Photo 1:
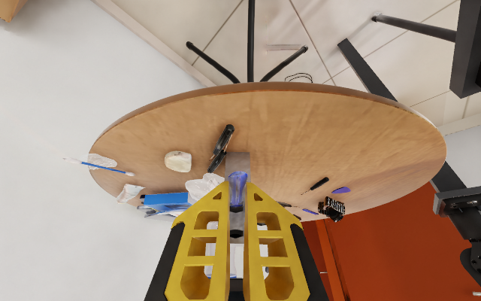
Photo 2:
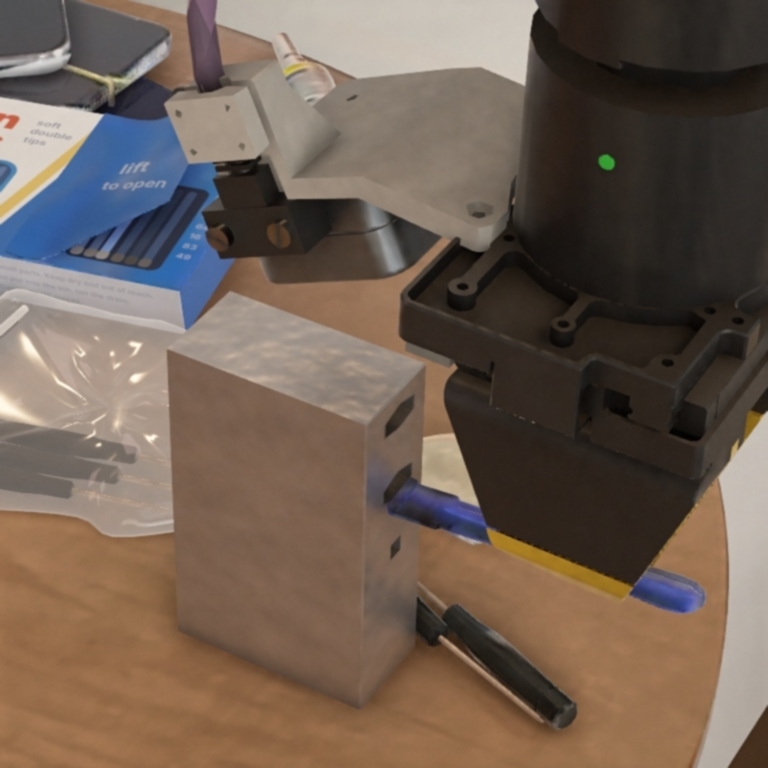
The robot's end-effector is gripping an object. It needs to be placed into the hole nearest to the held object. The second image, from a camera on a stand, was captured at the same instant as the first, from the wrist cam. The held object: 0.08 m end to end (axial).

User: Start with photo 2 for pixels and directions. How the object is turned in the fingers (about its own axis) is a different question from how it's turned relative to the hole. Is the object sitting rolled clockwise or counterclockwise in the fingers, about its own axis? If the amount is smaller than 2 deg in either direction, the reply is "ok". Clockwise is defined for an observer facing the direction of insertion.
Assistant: Counterclockwise
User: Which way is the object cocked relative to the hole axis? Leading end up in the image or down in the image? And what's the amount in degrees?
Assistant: 2 deg down
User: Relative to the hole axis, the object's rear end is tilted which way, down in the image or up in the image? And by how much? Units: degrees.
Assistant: 2 deg up
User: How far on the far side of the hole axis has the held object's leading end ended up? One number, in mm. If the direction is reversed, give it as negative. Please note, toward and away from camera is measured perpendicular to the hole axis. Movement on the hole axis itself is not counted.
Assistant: 1.5
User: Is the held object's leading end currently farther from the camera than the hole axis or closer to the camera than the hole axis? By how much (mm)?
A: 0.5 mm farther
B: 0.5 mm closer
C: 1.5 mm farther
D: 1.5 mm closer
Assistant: C
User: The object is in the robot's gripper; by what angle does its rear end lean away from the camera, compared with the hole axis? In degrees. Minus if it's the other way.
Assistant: -2
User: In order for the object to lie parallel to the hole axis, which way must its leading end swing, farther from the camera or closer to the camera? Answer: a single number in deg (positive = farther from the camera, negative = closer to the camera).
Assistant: -2
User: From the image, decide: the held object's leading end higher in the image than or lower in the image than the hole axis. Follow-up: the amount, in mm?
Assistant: 2.7 mm lower
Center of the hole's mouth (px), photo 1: (235, 209)
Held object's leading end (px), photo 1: (236, 205)
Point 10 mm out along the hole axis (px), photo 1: (235, 206)
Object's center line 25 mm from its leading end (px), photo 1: (237, 199)
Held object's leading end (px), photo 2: (398, 495)
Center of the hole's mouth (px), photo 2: (397, 483)
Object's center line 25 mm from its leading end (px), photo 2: (490, 526)
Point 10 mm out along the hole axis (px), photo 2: (433, 497)
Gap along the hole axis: 0.8 mm
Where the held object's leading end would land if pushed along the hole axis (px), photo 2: (395, 494)
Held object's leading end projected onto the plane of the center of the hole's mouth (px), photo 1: (236, 205)
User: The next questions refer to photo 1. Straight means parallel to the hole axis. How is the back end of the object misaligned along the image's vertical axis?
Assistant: Tilted down
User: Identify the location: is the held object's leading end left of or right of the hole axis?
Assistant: Right
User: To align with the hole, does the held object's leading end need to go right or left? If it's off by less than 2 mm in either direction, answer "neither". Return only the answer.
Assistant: neither
